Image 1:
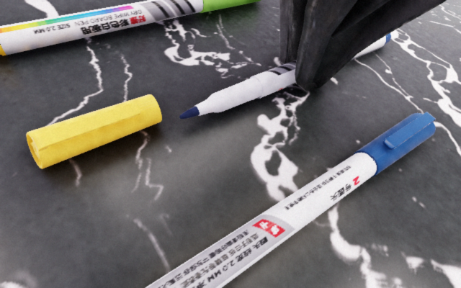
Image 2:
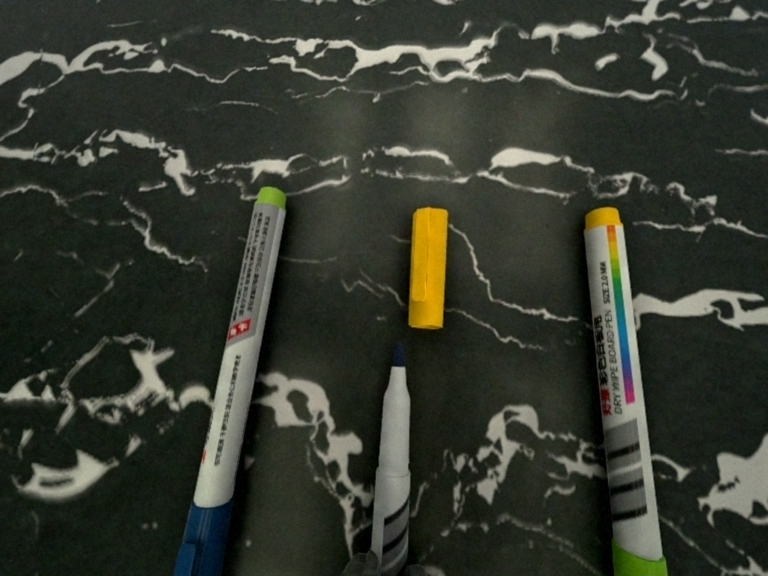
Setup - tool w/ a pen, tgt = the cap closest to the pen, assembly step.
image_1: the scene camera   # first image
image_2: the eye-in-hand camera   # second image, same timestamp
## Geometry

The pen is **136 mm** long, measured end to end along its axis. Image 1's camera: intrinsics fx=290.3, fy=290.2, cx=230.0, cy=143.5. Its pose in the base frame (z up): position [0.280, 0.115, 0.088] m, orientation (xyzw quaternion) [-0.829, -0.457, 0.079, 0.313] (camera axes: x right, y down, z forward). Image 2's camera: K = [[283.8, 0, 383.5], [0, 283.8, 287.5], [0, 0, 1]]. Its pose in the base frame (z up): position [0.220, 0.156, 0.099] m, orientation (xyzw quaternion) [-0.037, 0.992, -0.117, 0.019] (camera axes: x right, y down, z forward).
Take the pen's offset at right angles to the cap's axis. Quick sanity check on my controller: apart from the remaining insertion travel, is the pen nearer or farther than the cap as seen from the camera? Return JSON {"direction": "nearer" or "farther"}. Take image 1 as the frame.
{"direction": "nearer"}
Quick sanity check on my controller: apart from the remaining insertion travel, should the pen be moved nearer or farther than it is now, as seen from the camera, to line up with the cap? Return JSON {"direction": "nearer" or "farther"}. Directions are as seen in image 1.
{"direction": "farther"}
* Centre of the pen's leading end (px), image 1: [179, 117]
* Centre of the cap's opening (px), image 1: [155, 108]
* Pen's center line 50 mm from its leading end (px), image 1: [277, 78]
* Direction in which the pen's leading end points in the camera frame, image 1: [-0.80, 0.39, -0.46]
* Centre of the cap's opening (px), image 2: [425, 326]
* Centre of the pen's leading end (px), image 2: [399, 342]
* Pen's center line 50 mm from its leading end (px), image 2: [390, 521]
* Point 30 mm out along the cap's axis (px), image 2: [420, 426]
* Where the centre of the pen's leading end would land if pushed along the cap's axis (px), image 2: [400, 325]
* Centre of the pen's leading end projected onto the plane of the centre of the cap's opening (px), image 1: [165, 123]
